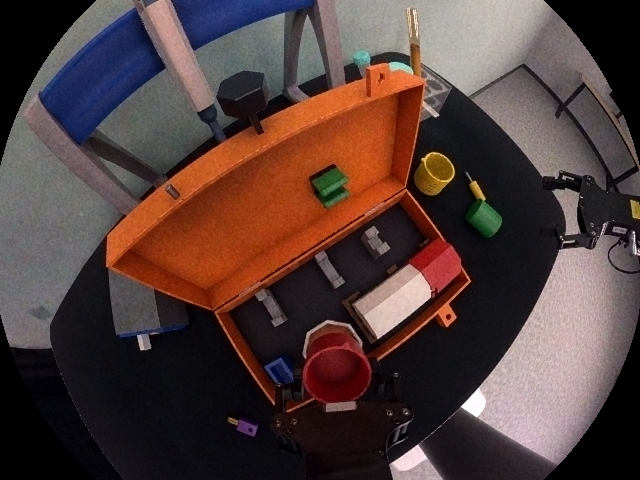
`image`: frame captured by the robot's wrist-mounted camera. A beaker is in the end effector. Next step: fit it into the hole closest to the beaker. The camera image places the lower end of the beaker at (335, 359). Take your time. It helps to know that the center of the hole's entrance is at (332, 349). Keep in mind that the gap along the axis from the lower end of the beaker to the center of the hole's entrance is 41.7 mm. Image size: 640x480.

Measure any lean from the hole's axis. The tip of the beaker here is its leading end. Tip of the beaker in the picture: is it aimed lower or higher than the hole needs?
higher

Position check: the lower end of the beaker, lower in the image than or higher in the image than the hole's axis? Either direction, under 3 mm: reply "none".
none
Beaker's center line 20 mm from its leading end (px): (335, 367)
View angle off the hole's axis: 13°
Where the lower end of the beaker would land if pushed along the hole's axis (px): (333, 349)
